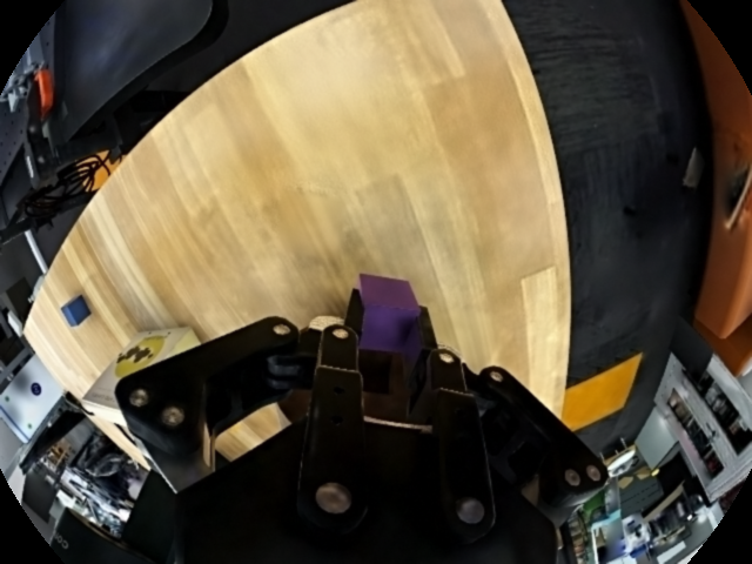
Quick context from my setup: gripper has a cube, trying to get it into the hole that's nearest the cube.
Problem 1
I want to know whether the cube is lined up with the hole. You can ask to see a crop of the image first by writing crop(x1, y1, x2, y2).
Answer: crop(270, 280, 430, 440)
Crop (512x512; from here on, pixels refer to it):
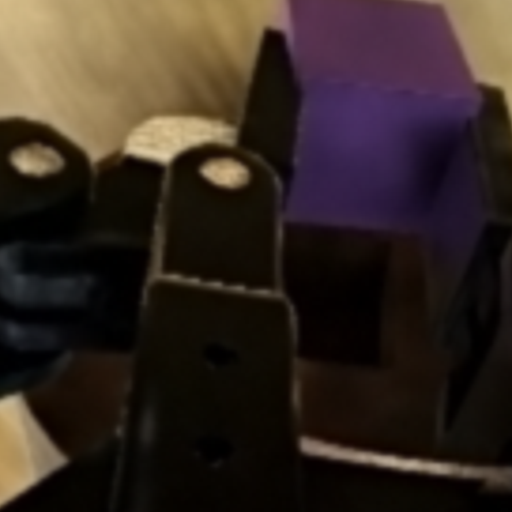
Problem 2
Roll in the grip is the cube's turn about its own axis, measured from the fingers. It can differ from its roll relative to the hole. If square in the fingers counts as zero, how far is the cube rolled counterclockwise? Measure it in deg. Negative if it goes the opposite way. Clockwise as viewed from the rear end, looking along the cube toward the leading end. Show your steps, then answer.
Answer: Across its leading end, its midline runs from (255, 162) to (413, 179)
Square in the fingers, that would run from (256, 151) to (414, 189)
So it's rolled about 11° counterclockwise
Final answer: +11
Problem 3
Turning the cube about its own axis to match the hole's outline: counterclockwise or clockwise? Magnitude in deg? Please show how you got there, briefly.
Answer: Across its leading end, its midline runs from (255, 162) to (413, 179)
Matched to the hole, that would run from (256, 153) to (414, 188)
So it's rolled about 10° counterclockwise
Final answer: clockwise, 10°
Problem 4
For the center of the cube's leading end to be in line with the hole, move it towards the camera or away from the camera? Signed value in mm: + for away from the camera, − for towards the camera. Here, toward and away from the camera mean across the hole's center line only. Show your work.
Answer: Leading end at (336, 171), hole at (306, 291)
Gap along the axis ≈ 14.0 mm
Pushed straight in, it lands at (325, 236)
Its miss has a component of 56.9 px away from the camera
Scale that way ≈ 4.34 px/mm
Offset = 56.9 / 4.34 = 13.1 mm
Final answer: -13.1
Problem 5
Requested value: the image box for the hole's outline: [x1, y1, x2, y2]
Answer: [205, 221, 395, 368]
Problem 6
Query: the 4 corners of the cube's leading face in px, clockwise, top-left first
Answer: (251, 111), (399, 129), (428, 235), (260, 220)
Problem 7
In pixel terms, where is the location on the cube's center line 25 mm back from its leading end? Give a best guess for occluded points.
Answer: (379, 39)
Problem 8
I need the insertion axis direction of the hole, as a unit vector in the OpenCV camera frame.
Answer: [-0.13, 0.87, 0.48]
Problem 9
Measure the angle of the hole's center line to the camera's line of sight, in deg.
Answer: 44°
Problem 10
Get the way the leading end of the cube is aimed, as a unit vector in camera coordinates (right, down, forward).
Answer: [-0.25, 0.84, 0.48]
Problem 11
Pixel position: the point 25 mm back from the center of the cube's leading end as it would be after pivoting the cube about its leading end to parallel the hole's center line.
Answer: (358, 34)
